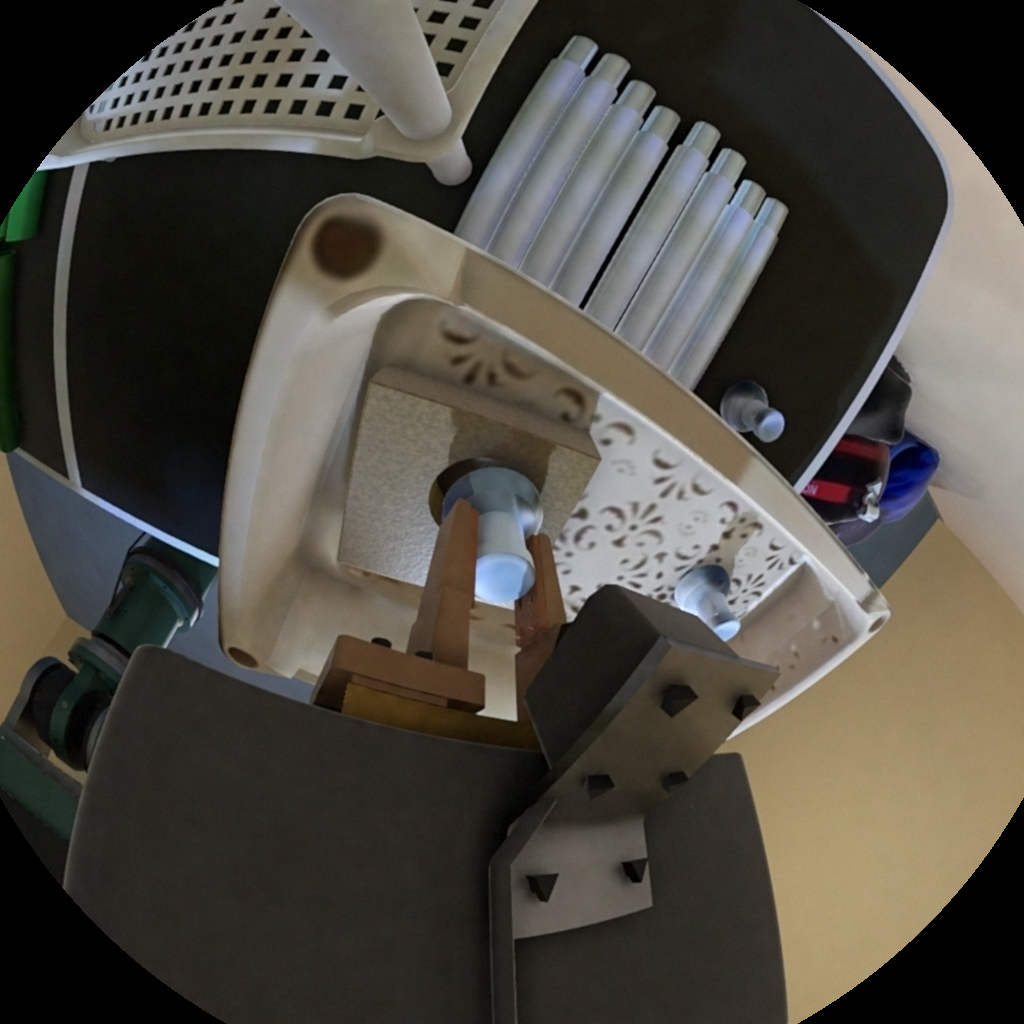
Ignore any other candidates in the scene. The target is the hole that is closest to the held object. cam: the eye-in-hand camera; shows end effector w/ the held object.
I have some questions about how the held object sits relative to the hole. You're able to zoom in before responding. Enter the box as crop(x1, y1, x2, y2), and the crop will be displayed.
crop(380, 360, 630, 610)
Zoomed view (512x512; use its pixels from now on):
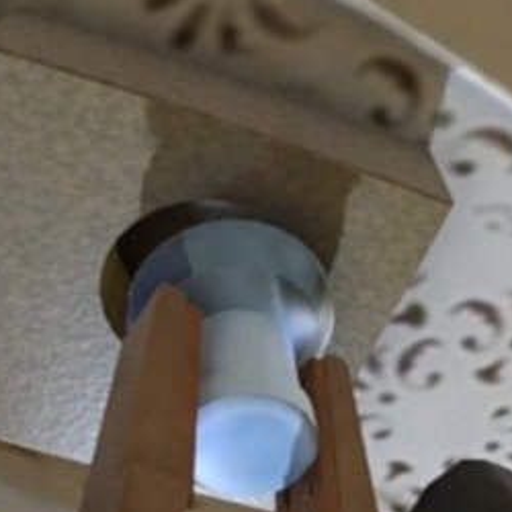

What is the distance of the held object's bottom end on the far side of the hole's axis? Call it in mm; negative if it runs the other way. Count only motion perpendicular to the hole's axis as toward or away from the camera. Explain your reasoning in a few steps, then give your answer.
Leading end at (229, 309), hole at (206, 296)
Gap along the axis ≈ 7.2 mm
Pushed straight in, it lands at (230, 285)
Its miss has a component of 12.1 px nearer to the camera
Scale that way ≈ 4.81 px/mm
Offset = 12.1 / 4.81 = 2.5 mm
Final answer: -2.5

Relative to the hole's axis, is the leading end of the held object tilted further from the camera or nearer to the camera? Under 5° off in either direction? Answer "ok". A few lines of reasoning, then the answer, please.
Leading end at (229, 309)
30 mm back along its center line: (244, 433)
If it were straight, that would be at (226, 434)
The difference has a component of 1.4 px nearer to the camera
At about 5.3 px/mm, that's 1.4 / 5.3 = 0.3 mm
Its back end leans asin(0.3 / 30) = 1° that way, so its leading end points further from the camera
Final answer: ok

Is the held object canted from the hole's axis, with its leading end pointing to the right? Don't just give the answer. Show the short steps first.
Leading end at (229, 309)
30 mm back along its center line: (244, 433)
If it were straight, that would be at (226, 434)
The difference has a component of 18.1 px to the right
At about 7.32 px/mm, that's 18.1 / 7.32 = 2.5 mm
Its back end leans asin(2.5 / 30) = 5° that way, so its leading end points to the left
Final answer: No

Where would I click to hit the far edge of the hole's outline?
(202, 379)

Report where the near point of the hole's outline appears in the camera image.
(210, 199)

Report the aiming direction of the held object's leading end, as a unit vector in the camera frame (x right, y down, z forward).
[-0.11, -0.57, 0.82]

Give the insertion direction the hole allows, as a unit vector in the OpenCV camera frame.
[-0.02, -0.57, 0.82]

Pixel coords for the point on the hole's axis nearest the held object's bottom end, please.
(204, 320)
